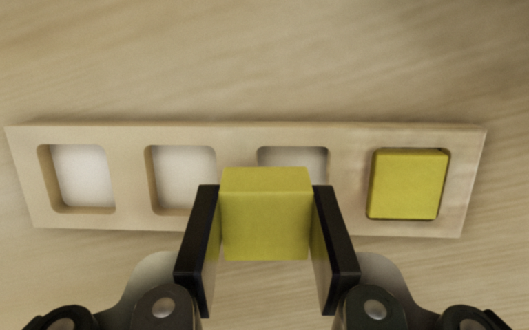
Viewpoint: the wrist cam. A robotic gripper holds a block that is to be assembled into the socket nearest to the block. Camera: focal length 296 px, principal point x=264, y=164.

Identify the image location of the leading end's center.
x=265, y=199

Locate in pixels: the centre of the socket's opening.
x=292, y=184

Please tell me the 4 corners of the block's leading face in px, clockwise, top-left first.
x=223, y=165, x=307, y=165, x=302, y=228, x=228, y=229

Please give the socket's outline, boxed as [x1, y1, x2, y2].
[254, 146, 331, 219]

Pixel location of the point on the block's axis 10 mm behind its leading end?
x=265, y=215

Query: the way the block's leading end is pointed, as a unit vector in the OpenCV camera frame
[-0.01, -0.49, 0.87]

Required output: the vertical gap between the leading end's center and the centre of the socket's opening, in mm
22.1

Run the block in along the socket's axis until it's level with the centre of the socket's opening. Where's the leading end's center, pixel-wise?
x=268, y=178

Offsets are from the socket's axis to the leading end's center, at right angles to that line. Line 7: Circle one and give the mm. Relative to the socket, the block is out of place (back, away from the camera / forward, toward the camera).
Forward, toward the camera, 2.6 mm

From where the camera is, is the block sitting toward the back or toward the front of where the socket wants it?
front

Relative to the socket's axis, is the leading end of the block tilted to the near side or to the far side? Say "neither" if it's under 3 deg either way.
near side

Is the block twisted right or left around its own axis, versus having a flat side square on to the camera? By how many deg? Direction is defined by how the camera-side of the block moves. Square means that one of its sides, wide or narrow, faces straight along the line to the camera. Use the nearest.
0.5 deg right
